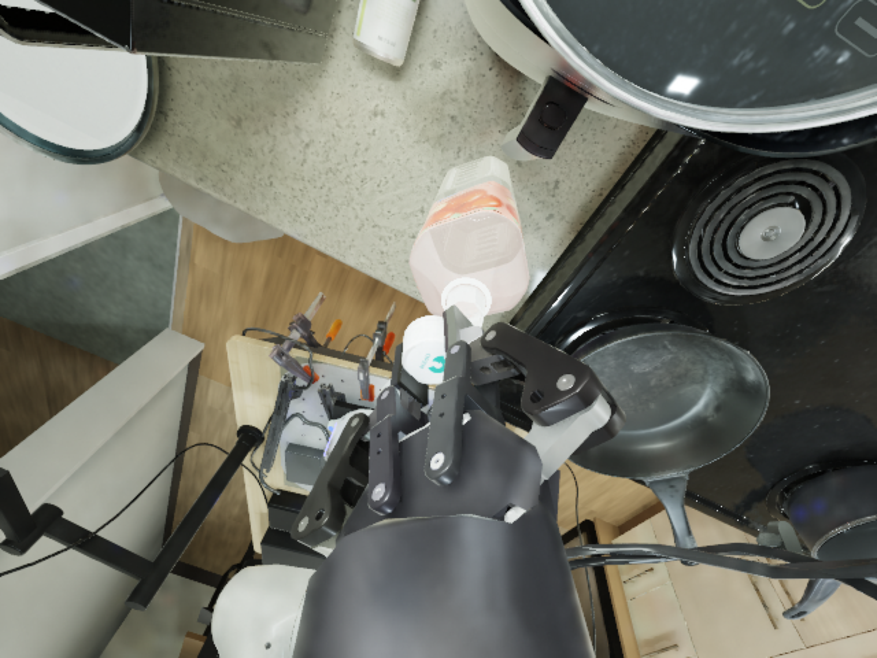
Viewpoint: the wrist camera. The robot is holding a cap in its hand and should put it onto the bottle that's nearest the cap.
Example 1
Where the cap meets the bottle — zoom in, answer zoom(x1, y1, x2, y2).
zoom(390, 260, 560, 430)
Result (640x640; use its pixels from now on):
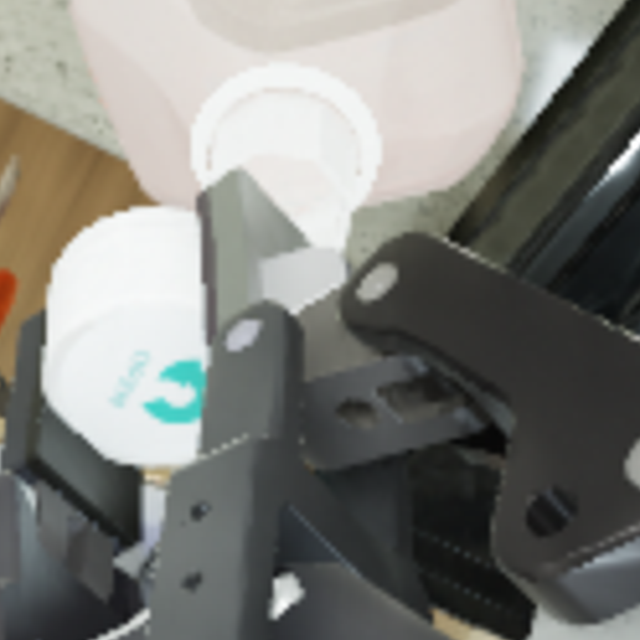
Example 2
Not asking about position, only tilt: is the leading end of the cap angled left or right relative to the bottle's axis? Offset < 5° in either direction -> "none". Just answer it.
left
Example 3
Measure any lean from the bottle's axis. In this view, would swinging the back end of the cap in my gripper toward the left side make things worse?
No
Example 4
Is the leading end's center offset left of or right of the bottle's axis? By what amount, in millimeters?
left, 16 mm
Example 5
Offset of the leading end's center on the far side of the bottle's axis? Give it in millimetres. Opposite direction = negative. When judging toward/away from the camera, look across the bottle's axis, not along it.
3
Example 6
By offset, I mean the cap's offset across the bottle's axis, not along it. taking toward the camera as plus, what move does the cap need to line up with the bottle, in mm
+3 mm
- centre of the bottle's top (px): (277, 211)
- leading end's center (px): (156, 295)
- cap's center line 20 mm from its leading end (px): (156, 377)
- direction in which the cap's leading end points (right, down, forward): [-0.02, -0.54, 0.84]
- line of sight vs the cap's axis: 34.0°
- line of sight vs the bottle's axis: 31.9°
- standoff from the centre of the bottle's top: 25 mm
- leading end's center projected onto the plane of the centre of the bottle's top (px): (177, 207)
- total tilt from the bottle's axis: 8.1°
